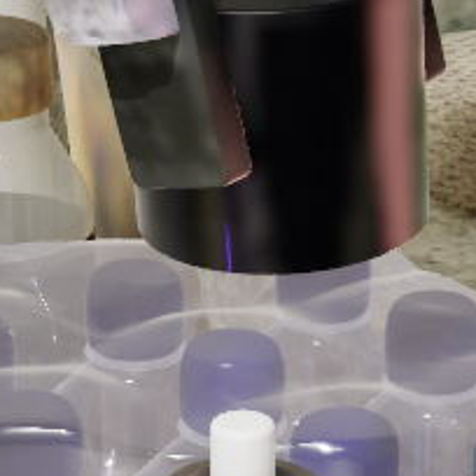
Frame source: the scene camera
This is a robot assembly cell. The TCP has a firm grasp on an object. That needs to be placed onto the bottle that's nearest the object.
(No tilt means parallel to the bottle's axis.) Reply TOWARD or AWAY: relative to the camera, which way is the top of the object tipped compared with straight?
TOWARD
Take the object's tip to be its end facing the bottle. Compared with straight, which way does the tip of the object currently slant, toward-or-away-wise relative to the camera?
Away from the camera
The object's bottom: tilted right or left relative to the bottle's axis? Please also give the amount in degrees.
right, 3 degrees
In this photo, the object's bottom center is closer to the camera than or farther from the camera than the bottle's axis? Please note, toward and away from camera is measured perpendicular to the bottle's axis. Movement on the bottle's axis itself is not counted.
closer
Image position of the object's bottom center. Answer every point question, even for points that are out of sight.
[284, 215]
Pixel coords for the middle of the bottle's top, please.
[242, 420]
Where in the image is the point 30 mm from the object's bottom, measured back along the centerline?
[274, 53]
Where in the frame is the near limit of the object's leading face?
[285, 275]
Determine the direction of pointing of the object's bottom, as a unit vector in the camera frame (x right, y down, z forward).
[0.02, 0.88, 0.48]
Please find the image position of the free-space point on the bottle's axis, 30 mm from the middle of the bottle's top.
[241, 267]
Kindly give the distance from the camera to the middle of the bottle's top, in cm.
48.7 cm
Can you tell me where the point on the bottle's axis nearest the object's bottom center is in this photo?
[241, 210]
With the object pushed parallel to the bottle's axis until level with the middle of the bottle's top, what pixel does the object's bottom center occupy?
[283, 426]
